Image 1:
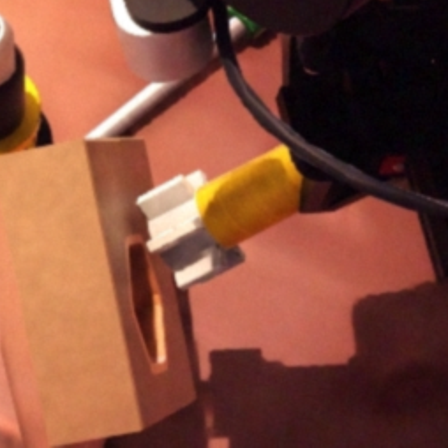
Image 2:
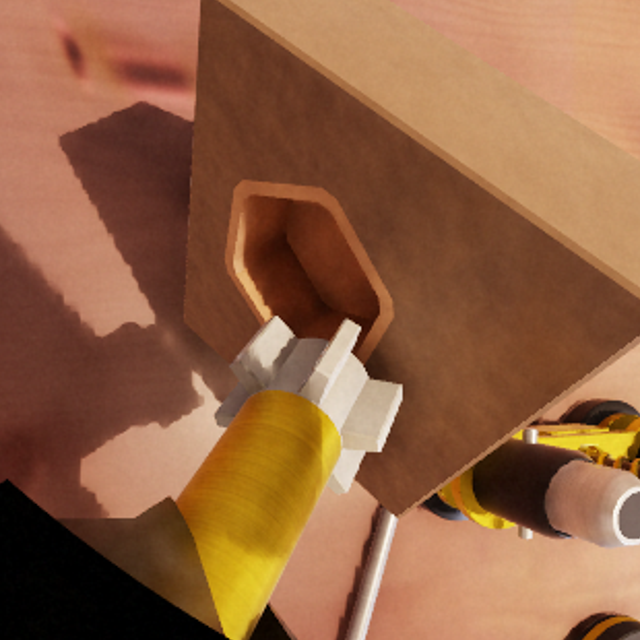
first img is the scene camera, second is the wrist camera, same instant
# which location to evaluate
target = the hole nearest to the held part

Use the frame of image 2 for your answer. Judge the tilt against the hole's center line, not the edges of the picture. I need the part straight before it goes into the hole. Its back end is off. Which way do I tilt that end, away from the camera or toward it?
Away from the camera.
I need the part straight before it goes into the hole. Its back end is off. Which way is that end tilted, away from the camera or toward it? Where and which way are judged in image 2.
Toward the camera.
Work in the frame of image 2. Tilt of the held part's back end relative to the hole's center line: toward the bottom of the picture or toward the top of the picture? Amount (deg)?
down, 10.4°
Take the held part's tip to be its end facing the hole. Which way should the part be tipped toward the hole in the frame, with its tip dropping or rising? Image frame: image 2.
dropping
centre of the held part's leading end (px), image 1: (166, 243)
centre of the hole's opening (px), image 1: (147, 303)
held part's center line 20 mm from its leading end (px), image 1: (221, 214)
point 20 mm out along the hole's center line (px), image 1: (211, 291)
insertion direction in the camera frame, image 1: [-0.95, 0.20, 0.24]
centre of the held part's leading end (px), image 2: (322, 379)
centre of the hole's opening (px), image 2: (298, 285)
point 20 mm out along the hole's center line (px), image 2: (230, 333)
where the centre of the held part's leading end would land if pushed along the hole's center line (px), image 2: (344, 360)
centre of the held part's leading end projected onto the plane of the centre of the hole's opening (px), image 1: (142, 247)
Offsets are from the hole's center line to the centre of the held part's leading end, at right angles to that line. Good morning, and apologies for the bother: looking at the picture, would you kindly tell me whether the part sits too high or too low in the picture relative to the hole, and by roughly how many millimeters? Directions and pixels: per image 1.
Too high, by 17 mm
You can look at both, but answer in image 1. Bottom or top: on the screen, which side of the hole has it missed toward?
top
